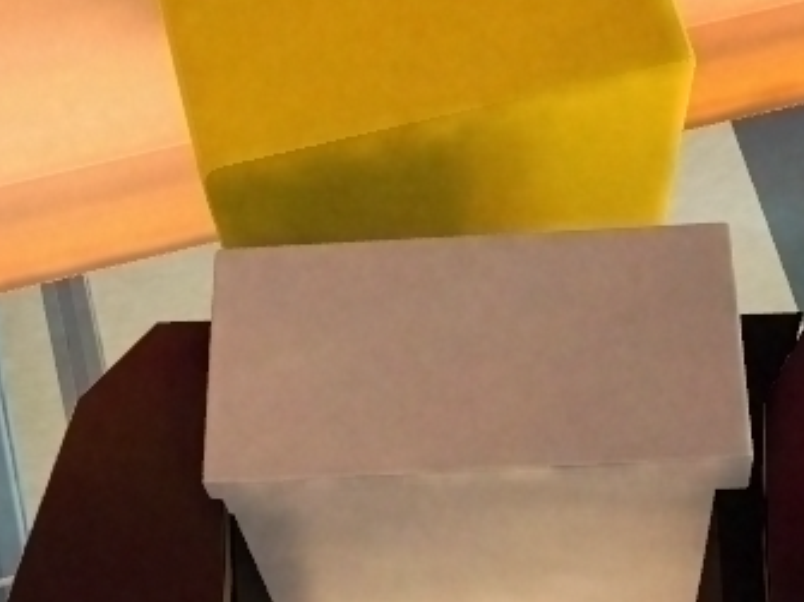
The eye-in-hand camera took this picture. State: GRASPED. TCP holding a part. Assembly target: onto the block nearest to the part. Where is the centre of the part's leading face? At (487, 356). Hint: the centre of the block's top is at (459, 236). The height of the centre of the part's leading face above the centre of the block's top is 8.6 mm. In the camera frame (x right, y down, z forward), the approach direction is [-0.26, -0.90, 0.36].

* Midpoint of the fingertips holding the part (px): (488, 368)
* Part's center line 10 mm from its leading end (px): (491, 503)
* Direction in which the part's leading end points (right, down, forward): [-0.02, -0.89, 0.45]
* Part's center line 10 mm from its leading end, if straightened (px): (530, 503)
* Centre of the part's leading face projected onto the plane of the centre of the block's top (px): (453, 237)

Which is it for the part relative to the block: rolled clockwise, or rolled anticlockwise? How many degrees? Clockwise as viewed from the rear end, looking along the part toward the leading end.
3 degrees anticlockwise

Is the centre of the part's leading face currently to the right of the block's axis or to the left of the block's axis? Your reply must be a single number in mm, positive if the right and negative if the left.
-0.4

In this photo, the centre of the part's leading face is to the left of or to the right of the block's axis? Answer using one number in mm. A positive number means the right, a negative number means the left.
-0.4

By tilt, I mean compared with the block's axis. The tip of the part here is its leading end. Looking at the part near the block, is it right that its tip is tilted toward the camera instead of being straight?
No

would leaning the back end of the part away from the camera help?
yes

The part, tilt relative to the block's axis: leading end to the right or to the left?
Right

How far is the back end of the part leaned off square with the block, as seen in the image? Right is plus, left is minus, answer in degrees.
-13°

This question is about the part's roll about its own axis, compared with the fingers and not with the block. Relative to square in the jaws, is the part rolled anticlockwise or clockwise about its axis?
Anticlockwise
